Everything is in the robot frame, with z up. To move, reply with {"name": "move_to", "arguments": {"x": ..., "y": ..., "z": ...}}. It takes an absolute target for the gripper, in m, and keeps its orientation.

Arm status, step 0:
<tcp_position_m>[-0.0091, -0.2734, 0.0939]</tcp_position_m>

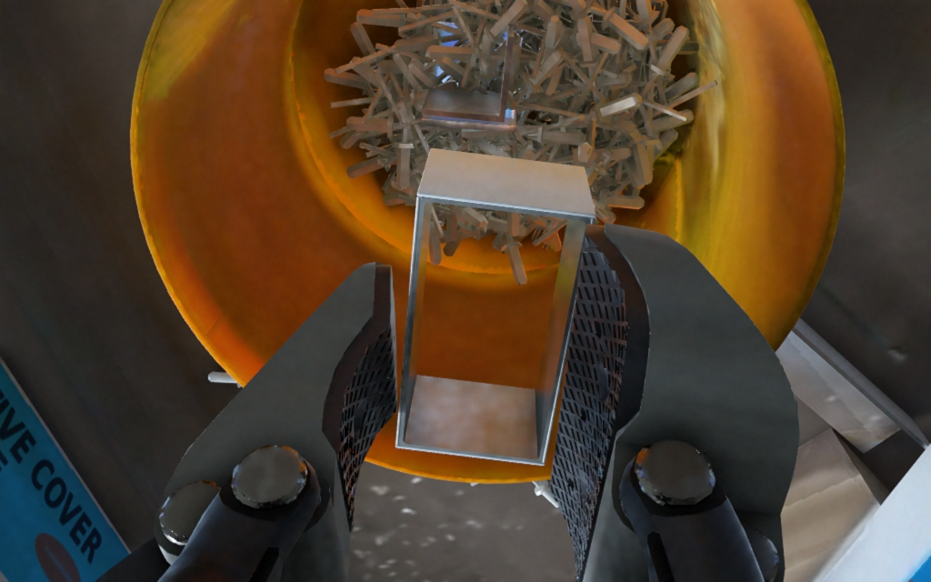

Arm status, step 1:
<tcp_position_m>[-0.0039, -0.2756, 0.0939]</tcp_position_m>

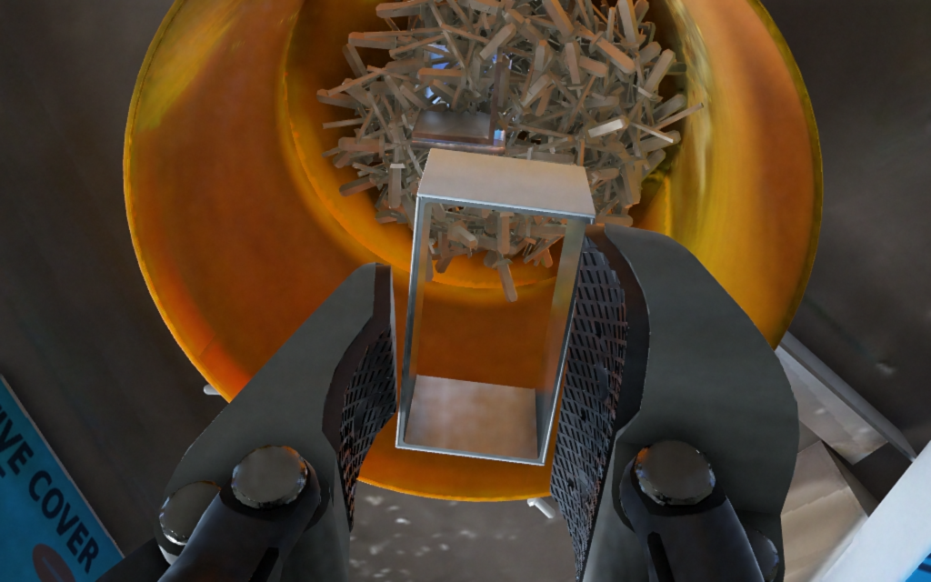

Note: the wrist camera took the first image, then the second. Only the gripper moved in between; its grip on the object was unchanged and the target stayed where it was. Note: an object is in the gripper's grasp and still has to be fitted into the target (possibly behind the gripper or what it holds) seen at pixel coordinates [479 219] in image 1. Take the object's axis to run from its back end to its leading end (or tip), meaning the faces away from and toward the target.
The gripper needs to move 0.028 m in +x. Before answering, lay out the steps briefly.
Now at [-0.0039, -0.2756, 0.0939]
Move by [0.0280, 0.0000, 0.0000]
x: -0.0039 + 0.0280 = 0.0241
y: -0.2756 + 0.0000 = -0.2756
z: 0.0939 + 0.0000 = 0.0939
=> {"name": "move_to", "arguments": {"x": 0.0241, "y": -0.2756, "z": 0.0939}}
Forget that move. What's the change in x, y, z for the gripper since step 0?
[0.0052, -0.0022, 0.0000]
